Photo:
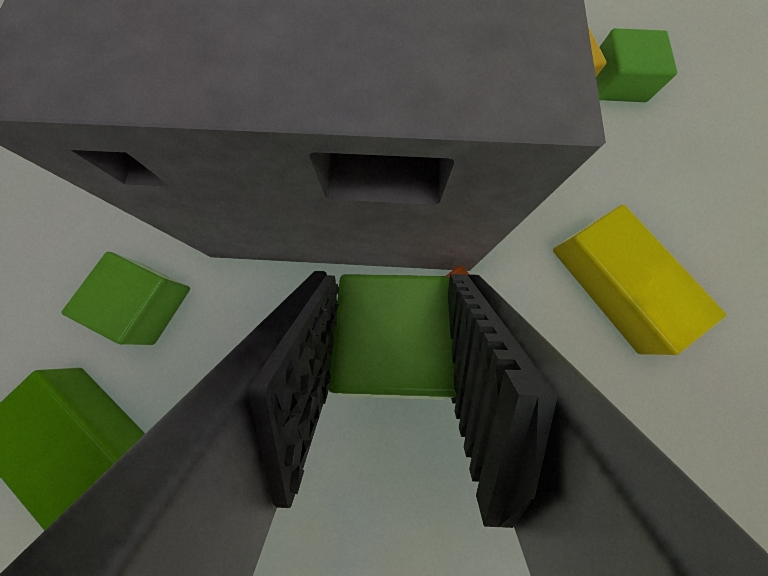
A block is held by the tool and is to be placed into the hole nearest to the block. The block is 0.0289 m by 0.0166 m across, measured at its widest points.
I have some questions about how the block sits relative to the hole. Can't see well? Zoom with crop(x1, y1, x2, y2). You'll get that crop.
crop(180, 60, 520, 400)
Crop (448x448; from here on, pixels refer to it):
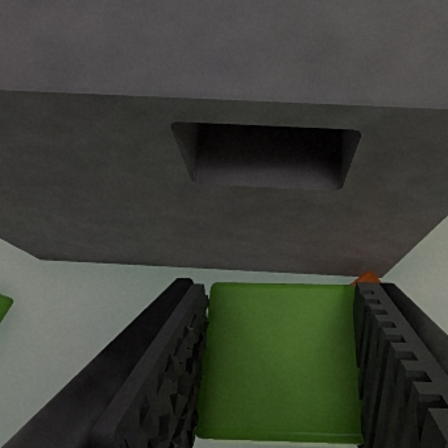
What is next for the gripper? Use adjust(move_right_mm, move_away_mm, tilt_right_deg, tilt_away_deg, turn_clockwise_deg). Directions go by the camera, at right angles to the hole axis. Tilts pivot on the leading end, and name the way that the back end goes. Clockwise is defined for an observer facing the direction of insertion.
adjust(-4.8, -19.2, -1, 12, 1)
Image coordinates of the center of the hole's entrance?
x=266, y=160
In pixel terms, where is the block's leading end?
x=283, y=298
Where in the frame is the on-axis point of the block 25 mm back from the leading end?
x=281, y=421
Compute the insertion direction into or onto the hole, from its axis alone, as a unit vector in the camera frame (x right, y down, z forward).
[0.06, -0.97, 0.23]
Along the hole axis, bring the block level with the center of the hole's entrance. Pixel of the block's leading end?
x=287, y=213
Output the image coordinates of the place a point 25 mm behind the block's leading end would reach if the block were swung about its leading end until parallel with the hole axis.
x=277, y=421
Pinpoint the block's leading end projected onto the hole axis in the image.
x=258, y=269
